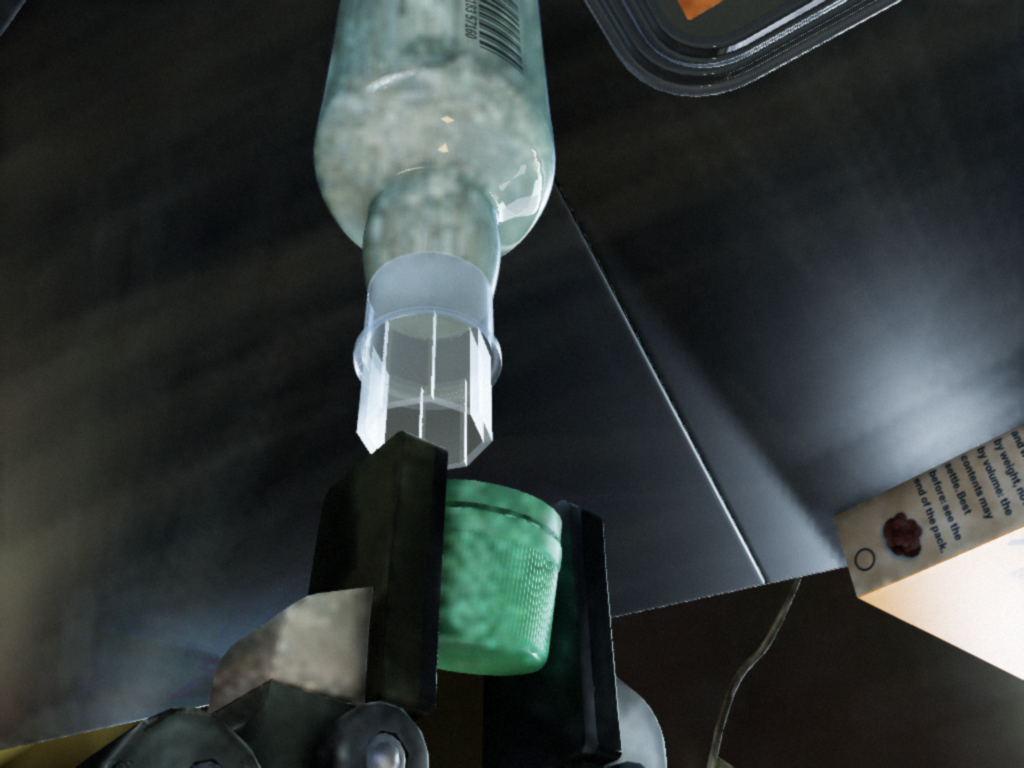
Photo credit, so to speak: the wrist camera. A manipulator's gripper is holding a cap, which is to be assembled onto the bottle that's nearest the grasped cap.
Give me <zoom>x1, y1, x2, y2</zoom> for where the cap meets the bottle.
<zoom>230, 318, 680, 768</zoom>
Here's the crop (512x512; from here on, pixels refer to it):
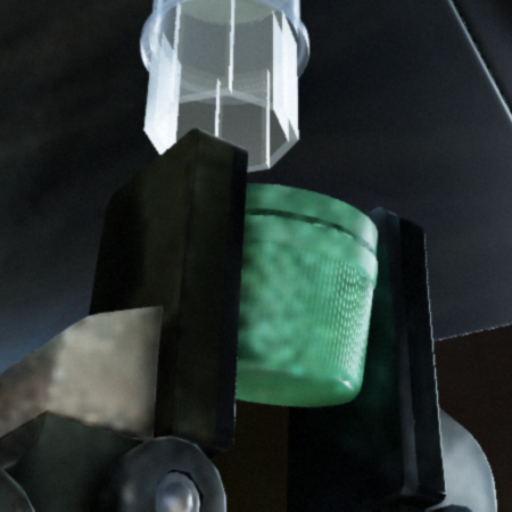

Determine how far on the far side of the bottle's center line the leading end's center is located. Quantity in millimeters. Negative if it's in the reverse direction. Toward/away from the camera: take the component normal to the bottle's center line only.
3

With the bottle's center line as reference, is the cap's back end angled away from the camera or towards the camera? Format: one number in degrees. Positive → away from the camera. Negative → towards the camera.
10

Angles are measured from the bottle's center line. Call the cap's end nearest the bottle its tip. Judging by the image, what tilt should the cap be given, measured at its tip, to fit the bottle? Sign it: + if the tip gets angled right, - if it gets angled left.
-9°

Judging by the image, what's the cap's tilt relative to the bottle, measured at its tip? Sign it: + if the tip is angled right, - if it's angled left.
9°
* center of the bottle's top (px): (222, 135)
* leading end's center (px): (282, 221)
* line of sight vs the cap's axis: 70°
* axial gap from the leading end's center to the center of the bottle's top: 12 mm
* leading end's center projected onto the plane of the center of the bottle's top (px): (282, 148)
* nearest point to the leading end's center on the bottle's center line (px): (219, 209)
